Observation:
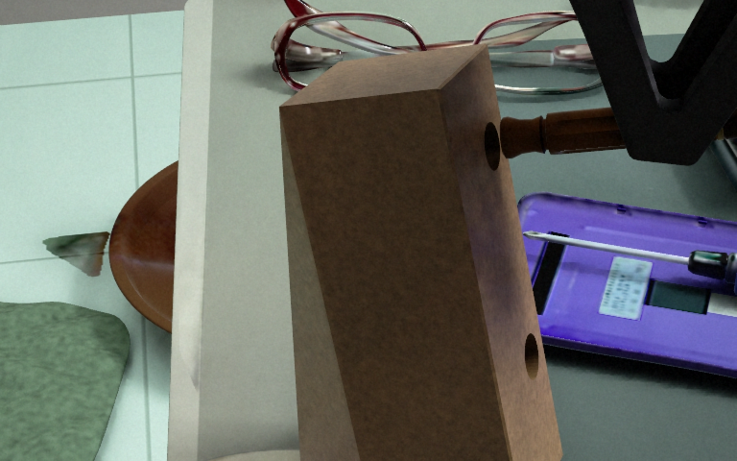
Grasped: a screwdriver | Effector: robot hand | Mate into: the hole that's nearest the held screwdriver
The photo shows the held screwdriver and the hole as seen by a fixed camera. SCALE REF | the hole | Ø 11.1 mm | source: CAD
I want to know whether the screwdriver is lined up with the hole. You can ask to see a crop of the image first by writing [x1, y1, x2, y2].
[450, 30, 630, 210]
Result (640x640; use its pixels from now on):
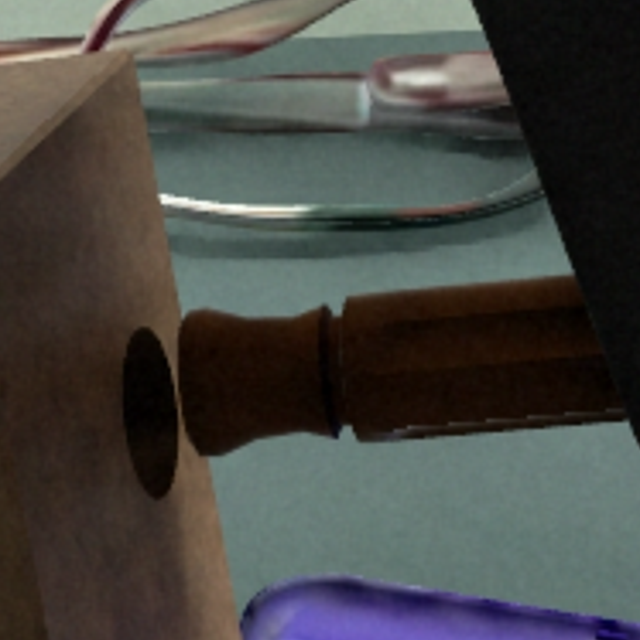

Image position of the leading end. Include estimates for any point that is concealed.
(190, 384)

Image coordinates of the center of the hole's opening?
(150, 413)

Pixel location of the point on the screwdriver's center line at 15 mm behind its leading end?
(425, 363)

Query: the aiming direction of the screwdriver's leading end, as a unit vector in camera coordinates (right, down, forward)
[-0.96, 0.07, 0.27]

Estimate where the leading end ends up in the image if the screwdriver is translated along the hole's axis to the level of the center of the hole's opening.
(149, 388)

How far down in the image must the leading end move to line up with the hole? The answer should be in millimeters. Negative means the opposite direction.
+1.6

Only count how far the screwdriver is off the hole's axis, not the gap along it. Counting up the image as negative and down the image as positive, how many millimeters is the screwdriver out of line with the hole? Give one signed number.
-1.6 mm

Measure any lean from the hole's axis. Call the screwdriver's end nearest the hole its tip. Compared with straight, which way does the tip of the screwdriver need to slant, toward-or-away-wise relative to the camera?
Away from the camera

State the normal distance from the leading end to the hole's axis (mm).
1.6
